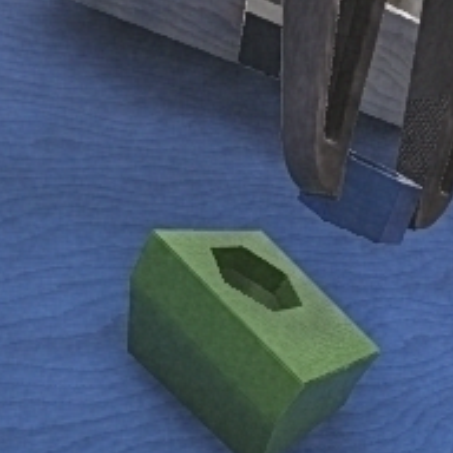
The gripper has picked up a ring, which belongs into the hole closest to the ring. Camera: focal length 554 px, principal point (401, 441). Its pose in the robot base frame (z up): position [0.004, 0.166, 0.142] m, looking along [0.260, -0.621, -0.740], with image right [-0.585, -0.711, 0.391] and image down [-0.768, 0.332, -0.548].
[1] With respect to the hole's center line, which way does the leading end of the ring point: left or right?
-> right
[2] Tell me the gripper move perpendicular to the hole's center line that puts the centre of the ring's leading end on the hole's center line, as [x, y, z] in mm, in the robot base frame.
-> [15.9, -3.0, -1.0]
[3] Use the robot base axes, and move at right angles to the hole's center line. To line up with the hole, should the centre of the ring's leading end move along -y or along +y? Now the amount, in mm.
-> 3.0 mm -y
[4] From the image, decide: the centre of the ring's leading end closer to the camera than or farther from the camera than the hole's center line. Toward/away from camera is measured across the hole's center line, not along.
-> closer
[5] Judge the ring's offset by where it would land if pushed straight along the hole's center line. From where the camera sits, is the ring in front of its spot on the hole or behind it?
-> in front
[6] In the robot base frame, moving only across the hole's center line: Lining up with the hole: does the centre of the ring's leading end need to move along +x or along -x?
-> +x
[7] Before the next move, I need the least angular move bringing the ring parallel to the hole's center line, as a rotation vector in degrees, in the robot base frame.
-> [2, -14, -5]
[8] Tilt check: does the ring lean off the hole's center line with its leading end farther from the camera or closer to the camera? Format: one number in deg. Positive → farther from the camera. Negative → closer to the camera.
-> -8.2
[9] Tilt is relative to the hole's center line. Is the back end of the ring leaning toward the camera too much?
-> No
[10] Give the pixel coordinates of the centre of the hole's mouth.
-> (258, 277)
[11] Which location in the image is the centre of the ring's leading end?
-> (349, 222)
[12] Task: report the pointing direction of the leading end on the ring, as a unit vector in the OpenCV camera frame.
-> [-0.40, 0.80, 0.45]
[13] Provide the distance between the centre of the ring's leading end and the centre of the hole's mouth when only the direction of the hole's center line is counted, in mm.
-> 28.5
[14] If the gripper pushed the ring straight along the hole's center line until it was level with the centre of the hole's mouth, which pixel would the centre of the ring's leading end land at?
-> (282, 323)
